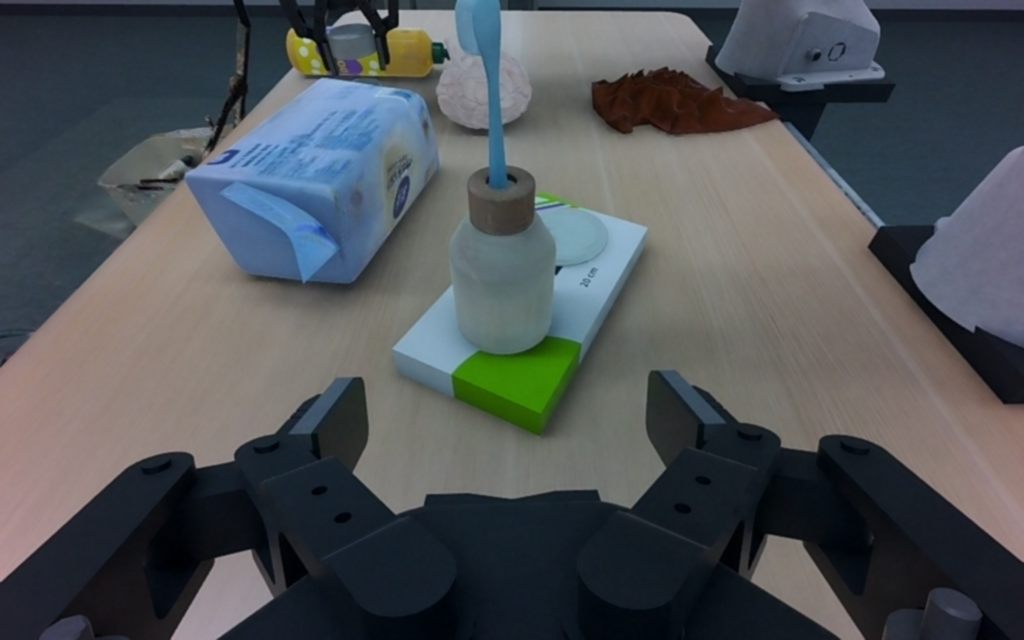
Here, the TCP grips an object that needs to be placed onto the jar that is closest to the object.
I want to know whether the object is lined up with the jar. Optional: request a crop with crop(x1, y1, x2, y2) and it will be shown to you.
crop(310, 20, 410, 120)
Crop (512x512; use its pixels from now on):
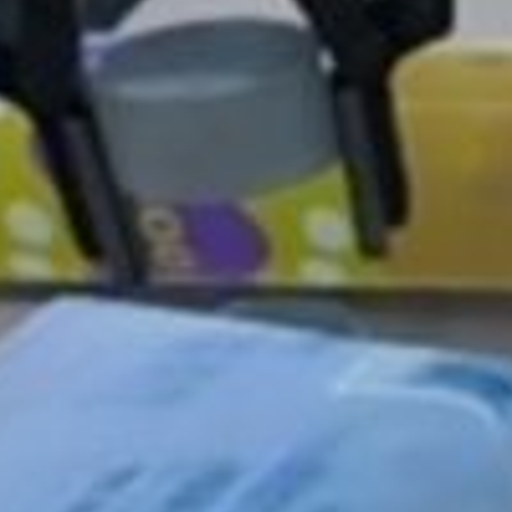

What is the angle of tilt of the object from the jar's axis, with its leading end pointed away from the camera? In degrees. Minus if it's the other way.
1.3

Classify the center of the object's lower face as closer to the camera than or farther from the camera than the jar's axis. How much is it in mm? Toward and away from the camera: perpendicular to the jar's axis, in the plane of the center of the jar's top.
Can't tell exactly from this view: somewhere between 3.0 mm farther and 17.0 mm farther. A closer look or another angle would help.

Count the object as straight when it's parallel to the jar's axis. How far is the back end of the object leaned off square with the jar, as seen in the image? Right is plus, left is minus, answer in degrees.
-3.0°

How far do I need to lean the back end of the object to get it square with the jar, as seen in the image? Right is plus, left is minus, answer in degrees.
3.0°
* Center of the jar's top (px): [272, 328]
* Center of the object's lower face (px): [230, 162]
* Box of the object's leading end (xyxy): [116, 122, 344, 205]
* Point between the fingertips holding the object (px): [252, 247]
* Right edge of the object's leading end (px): [344, 145]
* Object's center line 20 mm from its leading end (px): [206, 68]
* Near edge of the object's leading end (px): [239, 201]
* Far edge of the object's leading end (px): [223, 125]
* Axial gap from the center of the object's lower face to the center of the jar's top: 35.8 mm
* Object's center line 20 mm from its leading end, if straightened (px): [210, 67]
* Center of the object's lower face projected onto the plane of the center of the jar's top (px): [264, 322]
